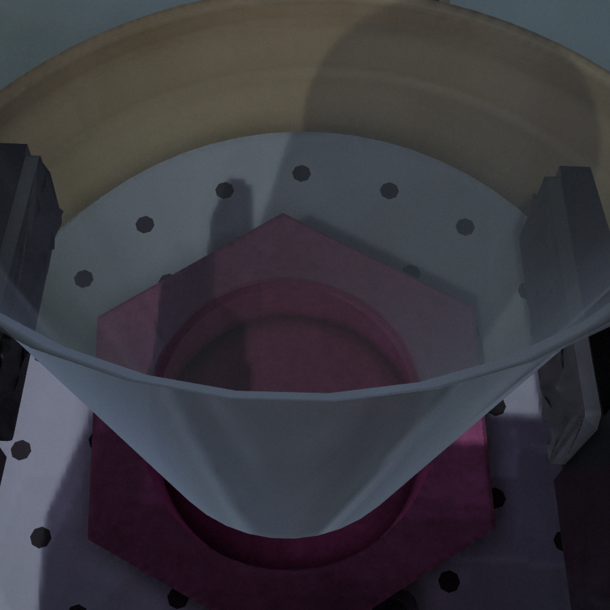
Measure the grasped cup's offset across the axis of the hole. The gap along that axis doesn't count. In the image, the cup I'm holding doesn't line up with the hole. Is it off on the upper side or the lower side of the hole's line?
upper

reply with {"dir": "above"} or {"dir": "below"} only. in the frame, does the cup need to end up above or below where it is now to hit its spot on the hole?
{"dir": "below"}

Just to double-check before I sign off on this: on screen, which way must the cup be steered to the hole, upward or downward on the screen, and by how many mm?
Downward, 0.6 mm

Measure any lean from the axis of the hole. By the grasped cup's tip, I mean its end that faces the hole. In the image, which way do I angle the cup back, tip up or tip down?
Tip up
